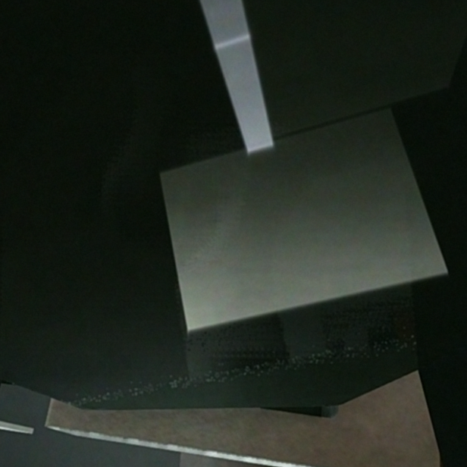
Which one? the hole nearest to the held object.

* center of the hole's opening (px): [218, 387]
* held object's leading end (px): [211, 395]
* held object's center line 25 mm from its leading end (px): [209, 385]
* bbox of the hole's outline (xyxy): [102, 358, 339, 419]
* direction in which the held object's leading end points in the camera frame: [0.07, 0.36, 0.93]

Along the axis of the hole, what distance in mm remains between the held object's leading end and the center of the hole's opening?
Unclear from nearly end-on: probably 11 to 31 mm. A look from the side would settle it.
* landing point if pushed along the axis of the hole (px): [212, 403]
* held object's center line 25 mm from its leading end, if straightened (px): [209, 382]

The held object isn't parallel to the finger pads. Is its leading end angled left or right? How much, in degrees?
0°

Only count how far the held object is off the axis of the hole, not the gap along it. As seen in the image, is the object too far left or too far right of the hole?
Too far left

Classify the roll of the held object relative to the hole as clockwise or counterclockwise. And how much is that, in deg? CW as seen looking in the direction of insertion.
9° counterclockwise

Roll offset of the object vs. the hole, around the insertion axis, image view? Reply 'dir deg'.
ccw 9

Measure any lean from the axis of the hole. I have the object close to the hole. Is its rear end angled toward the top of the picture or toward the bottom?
Bottom

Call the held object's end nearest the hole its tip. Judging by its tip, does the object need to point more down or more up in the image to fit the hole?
down

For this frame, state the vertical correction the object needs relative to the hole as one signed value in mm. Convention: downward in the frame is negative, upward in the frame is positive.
+4.9 mm

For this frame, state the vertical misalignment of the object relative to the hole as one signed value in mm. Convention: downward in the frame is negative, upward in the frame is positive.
-4.9 mm
